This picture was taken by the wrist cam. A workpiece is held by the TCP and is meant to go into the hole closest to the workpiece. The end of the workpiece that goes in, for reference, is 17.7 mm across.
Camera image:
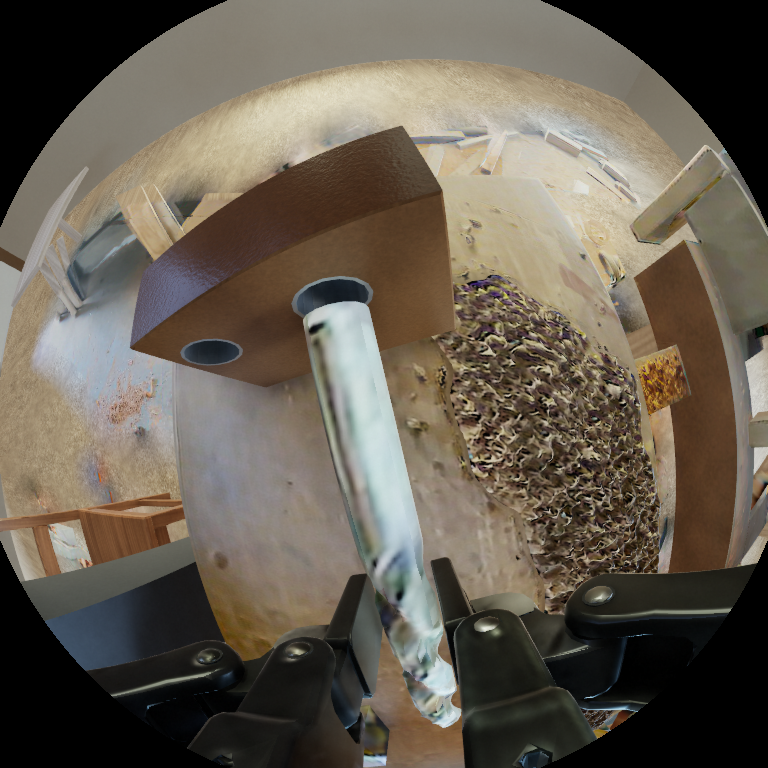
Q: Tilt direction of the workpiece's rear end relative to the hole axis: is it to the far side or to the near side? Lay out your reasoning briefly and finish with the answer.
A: If it were straight, the workpiece would be seen about 62° from end-on
It's seen about 70° from end-on
Its rear end leans 70 - 62 = 8° to the far side, so its leading end points to the near side
So: Far side
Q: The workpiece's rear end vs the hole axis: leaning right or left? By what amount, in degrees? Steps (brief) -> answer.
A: Leading end at (335, 315)
50 mm back along its center line: (378, 500)
If it were straight, that would be at (374, 509)
The difference has a component of 5.7 px right
At about 4.04 px/mm, that's 5.7 / 4.04 = 1.4 mm
Its rear end leans asin(1.4 / 50) = 2° that way, so its leading end points left
So: 2° right
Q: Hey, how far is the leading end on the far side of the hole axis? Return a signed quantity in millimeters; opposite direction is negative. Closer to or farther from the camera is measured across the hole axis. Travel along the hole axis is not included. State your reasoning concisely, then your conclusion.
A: Leading end at (335, 315), hole at (332, 301)
Gap along the axis ≈ 4.9 mm
Pushed straight in, it lands at (333, 300)
Its miss has a component of 0.6 px to the near side
Scale that way ≈ 1.87 px/mm
Offset = 0.6 / 1.87 = 0.3 mm
So: -0.3
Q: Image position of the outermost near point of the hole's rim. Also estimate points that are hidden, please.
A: (329, 280)
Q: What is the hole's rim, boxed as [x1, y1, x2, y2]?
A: [295, 279, 368, 318]
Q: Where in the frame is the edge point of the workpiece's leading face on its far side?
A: (337, 325)
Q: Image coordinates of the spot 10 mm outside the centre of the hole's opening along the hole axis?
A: (338, 333)
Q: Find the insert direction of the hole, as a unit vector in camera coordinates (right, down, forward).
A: [-0.21, -0.95, 0.22]
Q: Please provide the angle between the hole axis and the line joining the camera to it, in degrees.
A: 59
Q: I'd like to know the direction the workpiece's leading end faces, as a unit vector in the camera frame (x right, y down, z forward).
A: [-0.23, -0.97, 0.08]
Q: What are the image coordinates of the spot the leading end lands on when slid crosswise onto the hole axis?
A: (335, 316)
